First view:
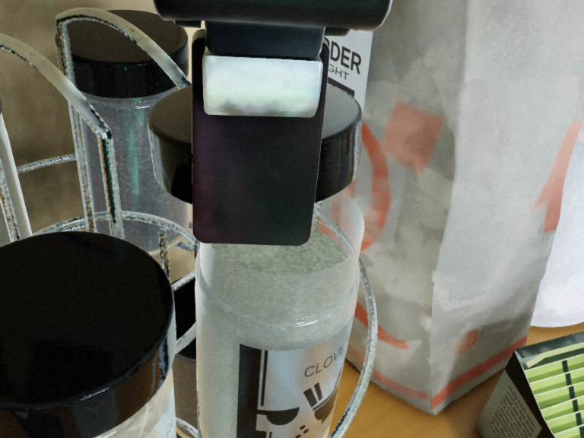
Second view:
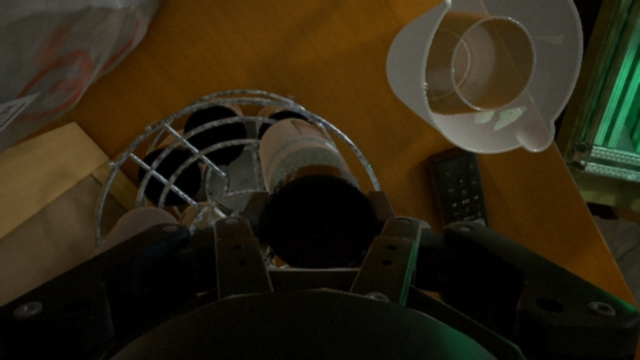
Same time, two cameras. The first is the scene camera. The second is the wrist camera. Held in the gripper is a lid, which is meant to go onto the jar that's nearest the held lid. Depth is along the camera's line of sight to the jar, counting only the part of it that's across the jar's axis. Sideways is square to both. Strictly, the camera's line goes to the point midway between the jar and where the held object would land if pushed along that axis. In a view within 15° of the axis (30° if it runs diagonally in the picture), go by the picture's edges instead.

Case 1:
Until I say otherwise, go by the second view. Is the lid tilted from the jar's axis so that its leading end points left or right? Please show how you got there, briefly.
Leading end at (318, 213)
10 mm back along its center line: (319, 224)
If it were straight, that would be at (322, 221)
The difference has a component of 4.4 px left
At about 2.44 px/mm, that's 4.4 / 2.44 = 1.8 mm
Its back end leans asin(1.8 / 10) = 10° that way, so its leading end points right
So: right
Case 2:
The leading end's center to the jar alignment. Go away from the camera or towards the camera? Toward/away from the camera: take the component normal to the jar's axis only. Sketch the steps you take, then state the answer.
The second view: leading end at (318, 213), jar at (307, 179)
The first view: leading end at (257, 162), jar at (279, 260)
Let g be the gap along the axis, d the offset away from the second view's camera, and s the offset to the right in the second view
s ≈ -2.8 mm
In the second view it looks 15.1 mm out along the axis: 0.3 g + 0.95 d + 0.02 s = 15.1
In the first view it looks 21.2 mm out along the axis: 0.72 g - 0.36 d - 0.59 s = 21.2
Solving: g = 30.3 mm, d = 6.4 mm
So: towards
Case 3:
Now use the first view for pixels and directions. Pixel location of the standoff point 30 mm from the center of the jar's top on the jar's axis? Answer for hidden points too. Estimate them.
(288, 163)
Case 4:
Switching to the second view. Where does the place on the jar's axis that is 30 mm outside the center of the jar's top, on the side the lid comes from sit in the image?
(317, 198)
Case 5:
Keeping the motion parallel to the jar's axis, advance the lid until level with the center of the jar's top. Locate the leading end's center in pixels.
(308, 193)
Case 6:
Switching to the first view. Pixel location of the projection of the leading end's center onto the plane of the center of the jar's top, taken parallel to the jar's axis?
(251, 260)
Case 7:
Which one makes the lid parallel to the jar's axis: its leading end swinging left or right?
left
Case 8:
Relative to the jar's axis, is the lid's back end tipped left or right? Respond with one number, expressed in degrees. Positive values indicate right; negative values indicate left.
-6
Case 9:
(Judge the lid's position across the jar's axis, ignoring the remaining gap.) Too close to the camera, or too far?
Too close.
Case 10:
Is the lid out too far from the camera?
No
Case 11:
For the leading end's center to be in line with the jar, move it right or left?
right
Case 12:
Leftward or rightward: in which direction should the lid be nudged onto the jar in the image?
Rightward
